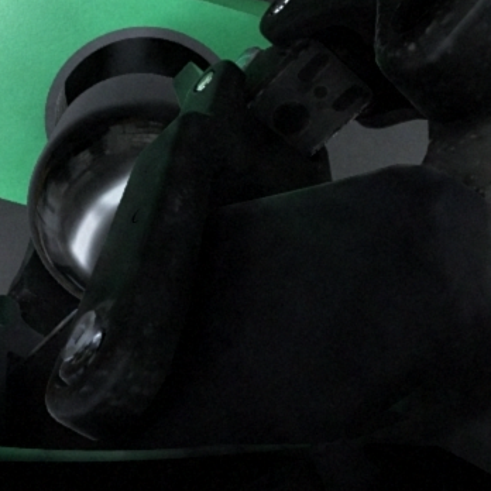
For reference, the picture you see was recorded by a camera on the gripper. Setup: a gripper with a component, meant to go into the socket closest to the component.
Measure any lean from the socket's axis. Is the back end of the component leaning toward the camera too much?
Yes

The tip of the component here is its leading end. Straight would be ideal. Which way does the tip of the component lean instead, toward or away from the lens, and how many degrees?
Away from the lens, 10°

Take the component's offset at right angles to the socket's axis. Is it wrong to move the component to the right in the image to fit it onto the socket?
No

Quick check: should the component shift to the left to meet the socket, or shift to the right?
It should shift to the right.

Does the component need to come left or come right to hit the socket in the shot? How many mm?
Right, 1.9 mm

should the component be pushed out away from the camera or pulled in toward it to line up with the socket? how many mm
pulled in toward the camera, 7.9 mm

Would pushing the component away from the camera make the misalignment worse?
Yes

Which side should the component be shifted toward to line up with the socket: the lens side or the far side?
the lens side
